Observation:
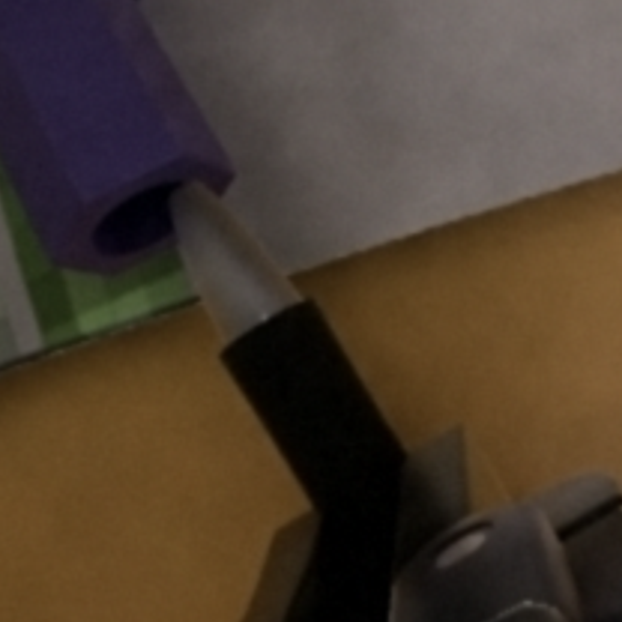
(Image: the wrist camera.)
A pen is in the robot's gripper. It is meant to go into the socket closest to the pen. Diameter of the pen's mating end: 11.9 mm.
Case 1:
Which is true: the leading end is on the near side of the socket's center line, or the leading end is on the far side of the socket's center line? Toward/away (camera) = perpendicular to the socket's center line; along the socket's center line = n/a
near side
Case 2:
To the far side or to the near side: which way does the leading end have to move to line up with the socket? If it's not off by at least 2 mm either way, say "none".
far side
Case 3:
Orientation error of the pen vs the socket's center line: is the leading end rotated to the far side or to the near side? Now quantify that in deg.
13.7 degrees to the near side
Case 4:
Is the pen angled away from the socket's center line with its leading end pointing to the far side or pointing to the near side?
near side
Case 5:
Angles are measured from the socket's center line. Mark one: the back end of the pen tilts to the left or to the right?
right
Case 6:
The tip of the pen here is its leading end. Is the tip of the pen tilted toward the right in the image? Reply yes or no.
no
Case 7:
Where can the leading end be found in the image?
[182, 188]
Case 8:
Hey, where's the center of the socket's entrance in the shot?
[145, 219]
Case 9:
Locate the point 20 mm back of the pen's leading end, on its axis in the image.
[281, 351]
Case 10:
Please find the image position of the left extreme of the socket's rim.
[93, 249]
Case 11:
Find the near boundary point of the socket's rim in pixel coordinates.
[130, 196]
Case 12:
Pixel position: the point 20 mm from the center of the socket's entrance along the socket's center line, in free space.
[230, 372]
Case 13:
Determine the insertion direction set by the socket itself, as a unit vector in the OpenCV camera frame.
[-0.50, -0.84, 0.19]
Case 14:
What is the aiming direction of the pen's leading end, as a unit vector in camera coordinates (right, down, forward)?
[-0.52, -0.85, -0.05]
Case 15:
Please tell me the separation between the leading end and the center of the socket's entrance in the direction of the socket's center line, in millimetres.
1
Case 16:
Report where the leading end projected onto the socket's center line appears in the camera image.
[150, 229]
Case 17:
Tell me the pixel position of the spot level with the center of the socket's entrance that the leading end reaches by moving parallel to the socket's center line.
[176, 178]
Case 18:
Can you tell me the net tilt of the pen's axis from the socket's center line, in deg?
13.9
